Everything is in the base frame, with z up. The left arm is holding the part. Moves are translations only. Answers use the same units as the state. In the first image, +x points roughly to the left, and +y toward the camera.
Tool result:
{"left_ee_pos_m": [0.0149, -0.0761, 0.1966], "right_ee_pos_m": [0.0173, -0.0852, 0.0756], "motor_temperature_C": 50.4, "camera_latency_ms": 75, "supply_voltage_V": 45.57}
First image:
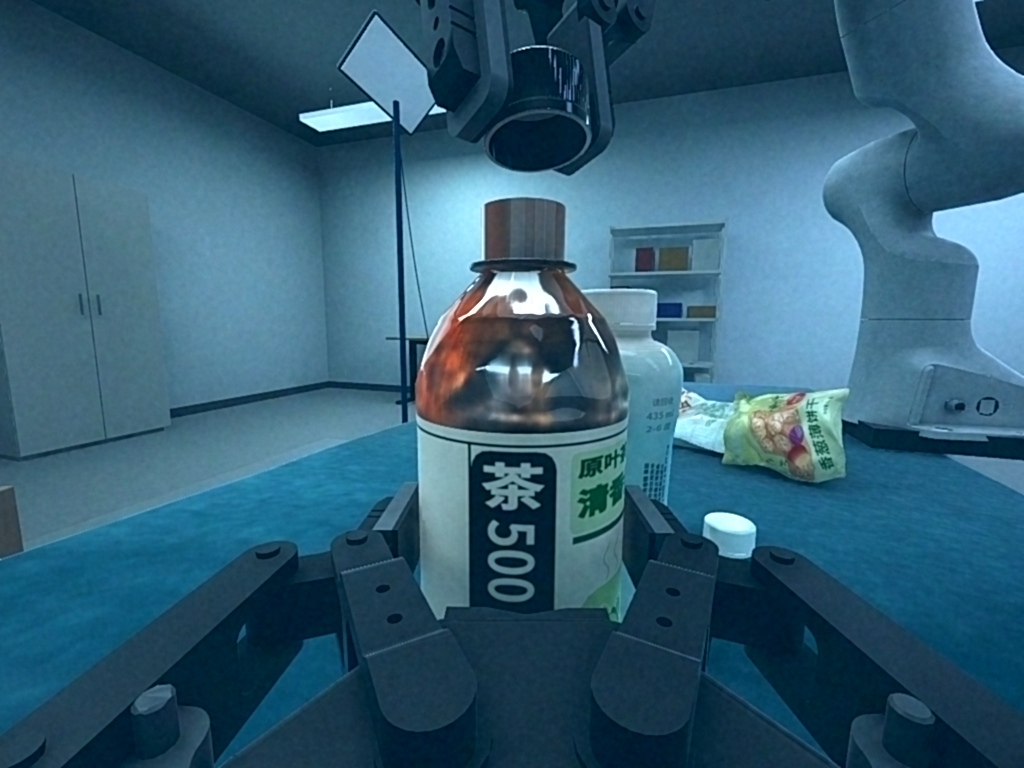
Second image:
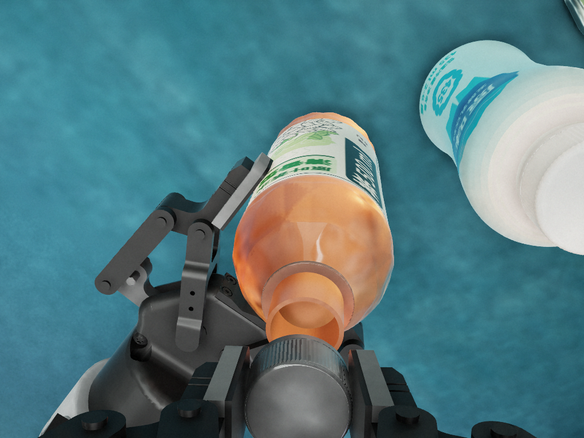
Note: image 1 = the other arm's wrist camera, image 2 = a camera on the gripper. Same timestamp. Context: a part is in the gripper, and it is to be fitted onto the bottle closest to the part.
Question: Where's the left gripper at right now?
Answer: [0.0149, -0.0761, 0.1966]
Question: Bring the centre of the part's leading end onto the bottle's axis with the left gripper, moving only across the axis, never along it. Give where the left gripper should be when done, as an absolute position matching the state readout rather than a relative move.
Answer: [0.0190, -0.0818, 0.1966]
